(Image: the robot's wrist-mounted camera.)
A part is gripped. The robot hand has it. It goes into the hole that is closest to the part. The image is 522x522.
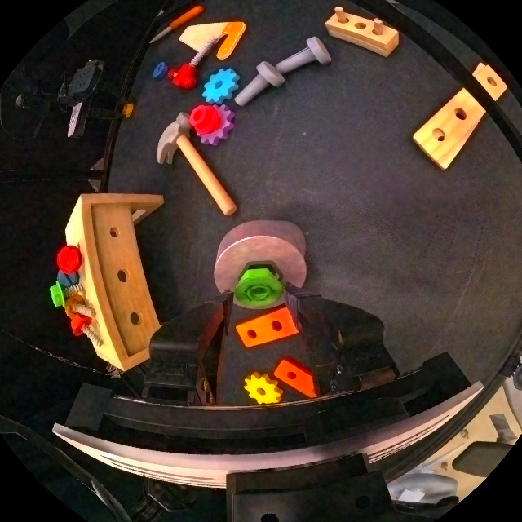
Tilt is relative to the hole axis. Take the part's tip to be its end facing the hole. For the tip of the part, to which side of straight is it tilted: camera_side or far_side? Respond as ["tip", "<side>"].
["tip", "camera_side"]
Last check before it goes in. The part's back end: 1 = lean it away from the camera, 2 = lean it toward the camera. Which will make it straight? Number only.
2
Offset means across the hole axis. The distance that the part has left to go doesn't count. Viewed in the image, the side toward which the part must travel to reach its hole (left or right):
Right
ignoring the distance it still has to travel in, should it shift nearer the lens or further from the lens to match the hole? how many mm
further from the lens, 2 mm
